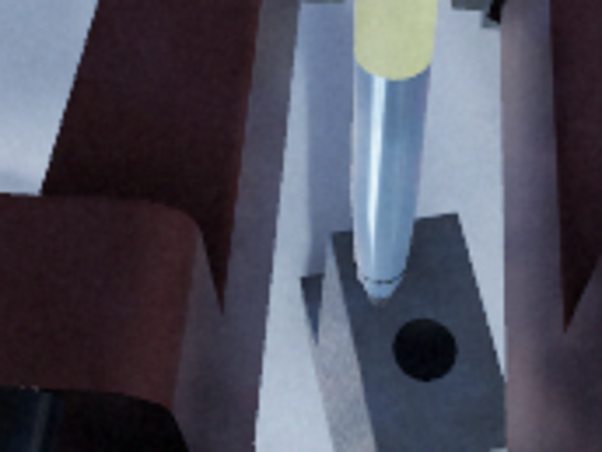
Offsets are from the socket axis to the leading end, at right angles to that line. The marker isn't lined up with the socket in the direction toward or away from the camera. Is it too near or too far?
Too far
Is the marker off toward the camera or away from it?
away
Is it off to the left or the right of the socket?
left
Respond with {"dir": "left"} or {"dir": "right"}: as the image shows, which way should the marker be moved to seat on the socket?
{"dir": "right"}
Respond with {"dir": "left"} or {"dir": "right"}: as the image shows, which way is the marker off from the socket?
{"dir": "left"}
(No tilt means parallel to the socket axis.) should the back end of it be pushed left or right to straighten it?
right
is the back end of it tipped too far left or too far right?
left
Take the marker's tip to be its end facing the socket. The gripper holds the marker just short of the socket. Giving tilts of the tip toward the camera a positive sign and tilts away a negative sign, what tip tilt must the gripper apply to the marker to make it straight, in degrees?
-10°
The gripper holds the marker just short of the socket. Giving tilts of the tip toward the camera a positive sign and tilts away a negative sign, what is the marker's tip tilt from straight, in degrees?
+10°
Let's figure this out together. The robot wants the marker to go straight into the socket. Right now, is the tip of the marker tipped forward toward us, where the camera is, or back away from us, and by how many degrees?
Forward toward us, 10 degrees.
